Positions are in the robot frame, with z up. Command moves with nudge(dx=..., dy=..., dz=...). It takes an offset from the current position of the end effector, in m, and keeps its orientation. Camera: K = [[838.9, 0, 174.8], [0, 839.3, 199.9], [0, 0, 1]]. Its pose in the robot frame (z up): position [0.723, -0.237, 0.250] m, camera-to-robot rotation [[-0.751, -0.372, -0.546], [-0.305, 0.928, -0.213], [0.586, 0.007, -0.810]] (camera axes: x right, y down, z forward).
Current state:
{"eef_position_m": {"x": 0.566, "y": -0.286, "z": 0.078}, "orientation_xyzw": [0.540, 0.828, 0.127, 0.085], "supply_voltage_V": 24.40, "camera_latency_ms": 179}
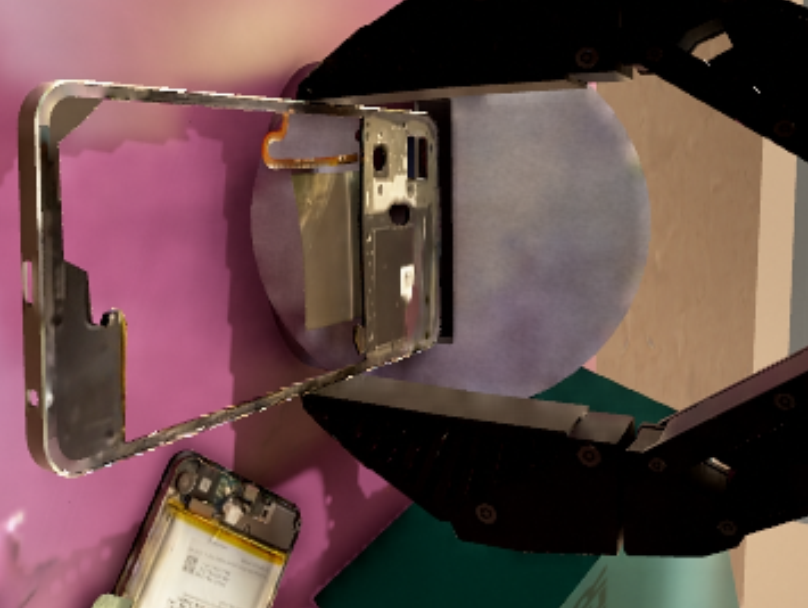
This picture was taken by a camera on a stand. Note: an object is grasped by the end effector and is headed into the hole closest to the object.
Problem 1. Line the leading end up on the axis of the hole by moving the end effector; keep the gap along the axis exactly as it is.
nudge(dx=0.001, dy=-0.002, dz=0.000)
